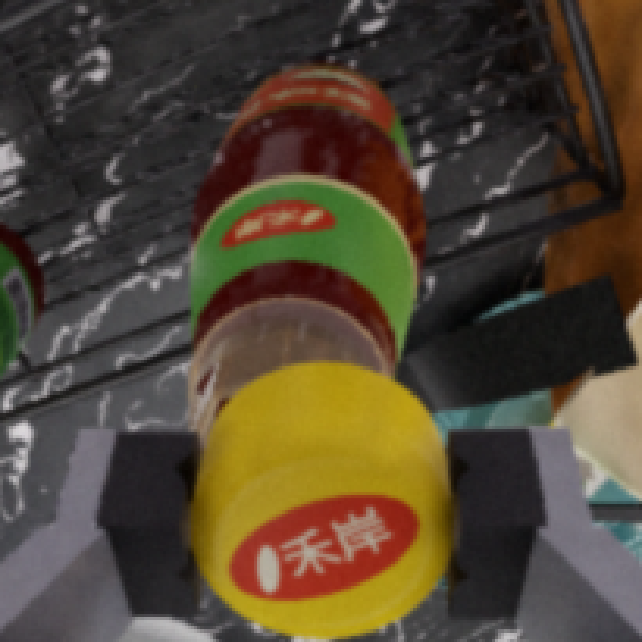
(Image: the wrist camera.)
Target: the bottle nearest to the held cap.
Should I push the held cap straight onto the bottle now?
No. Move the held cap 6 mm to the left. Then guide it straight on.
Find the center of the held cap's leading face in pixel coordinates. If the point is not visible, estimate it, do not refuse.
x=324, y=468
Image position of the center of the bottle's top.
x=281, y=457
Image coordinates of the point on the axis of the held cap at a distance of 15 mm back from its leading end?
x=322, y=539
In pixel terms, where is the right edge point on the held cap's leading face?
x=443, y=477
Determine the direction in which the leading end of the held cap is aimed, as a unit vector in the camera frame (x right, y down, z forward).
[0.08, -0.47, 0.88]
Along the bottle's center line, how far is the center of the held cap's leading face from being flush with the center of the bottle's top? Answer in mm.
3 mm
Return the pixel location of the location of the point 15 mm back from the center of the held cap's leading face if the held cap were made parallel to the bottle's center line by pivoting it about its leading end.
x=320, y=537
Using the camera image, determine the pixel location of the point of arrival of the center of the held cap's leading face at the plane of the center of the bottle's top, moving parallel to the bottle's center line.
x=325, y=457
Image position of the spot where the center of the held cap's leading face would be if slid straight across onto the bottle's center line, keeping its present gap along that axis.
x=280, y=468
